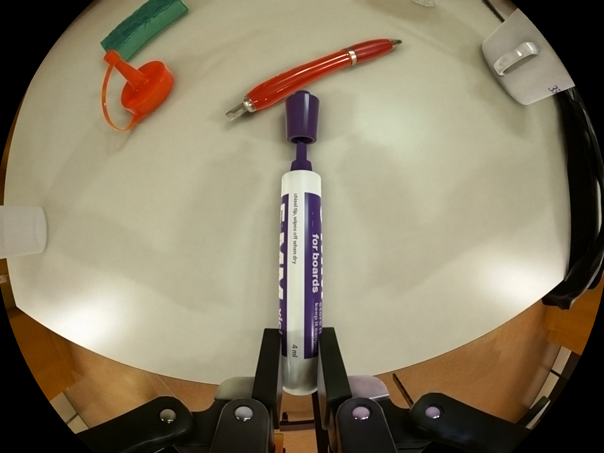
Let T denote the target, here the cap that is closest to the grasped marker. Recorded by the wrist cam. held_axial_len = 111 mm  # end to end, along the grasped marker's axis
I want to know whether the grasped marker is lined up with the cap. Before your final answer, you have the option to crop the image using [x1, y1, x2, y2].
[240, 90, 360, 210]
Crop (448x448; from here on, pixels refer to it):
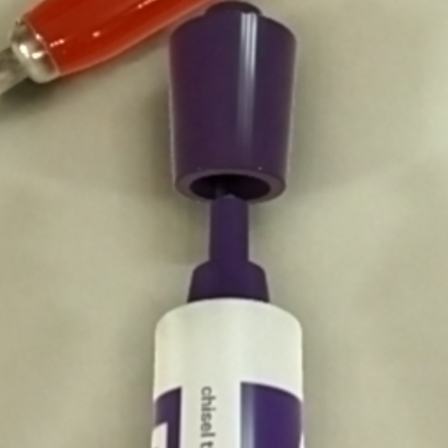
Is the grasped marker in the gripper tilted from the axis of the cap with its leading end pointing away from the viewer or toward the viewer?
away
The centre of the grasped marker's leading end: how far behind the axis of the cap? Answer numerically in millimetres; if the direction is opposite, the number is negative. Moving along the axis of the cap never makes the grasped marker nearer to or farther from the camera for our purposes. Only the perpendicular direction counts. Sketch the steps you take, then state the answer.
Leading end at [229, 194], cap at [230, 188]
Gap along the axis ≈ 3.8 mm
Pushed straight in, it lands at [229, 167]
Its miss has a component of 20.9 px toward the viewer
Scale that way ≈ 2.69 px/mm
Offset = 20.9 / 2.69 = 7.8 mm
Answer: -7.8
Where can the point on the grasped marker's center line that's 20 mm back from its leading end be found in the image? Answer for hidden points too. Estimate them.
[228, 336]
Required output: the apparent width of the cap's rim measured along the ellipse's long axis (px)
82
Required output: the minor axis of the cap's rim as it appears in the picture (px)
28
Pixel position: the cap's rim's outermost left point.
[188, 187]
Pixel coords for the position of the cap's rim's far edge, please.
[229, 201]
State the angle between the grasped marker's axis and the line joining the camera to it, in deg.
56
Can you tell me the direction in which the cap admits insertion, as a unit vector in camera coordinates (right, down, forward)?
[0.02, -1.00, -0.04]
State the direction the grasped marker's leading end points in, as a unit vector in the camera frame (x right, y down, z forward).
[0.00, -0.98, 0.19]
